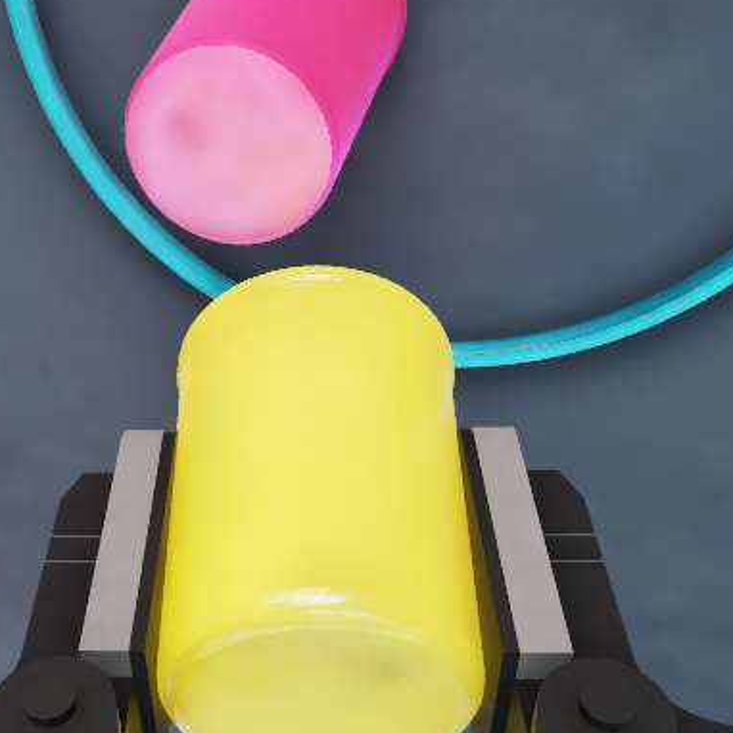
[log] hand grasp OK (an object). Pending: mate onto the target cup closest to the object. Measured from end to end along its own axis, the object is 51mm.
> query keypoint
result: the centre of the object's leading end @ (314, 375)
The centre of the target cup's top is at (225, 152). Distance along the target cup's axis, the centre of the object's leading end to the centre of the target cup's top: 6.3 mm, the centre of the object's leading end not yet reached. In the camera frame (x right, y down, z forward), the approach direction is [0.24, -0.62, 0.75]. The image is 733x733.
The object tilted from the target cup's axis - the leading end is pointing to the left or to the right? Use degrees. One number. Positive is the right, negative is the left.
-12
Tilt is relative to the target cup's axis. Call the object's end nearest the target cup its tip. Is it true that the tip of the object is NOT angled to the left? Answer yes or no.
no
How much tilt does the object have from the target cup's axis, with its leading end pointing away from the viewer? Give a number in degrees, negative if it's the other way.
-2
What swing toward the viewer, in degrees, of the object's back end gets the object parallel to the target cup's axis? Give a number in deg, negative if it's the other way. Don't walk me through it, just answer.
+2
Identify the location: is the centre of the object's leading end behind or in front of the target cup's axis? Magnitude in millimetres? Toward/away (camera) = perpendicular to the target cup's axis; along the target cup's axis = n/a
Behind, 22.6 mm
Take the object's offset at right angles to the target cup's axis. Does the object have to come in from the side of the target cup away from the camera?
Yes
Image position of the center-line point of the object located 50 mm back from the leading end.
(319, 697)
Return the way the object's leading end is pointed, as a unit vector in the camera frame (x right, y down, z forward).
[0.05, -0.71, 0.70]
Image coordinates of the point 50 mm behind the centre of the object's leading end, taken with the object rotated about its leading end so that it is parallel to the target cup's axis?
(227, 657)
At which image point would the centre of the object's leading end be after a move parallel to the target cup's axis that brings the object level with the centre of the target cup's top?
(322, 349)
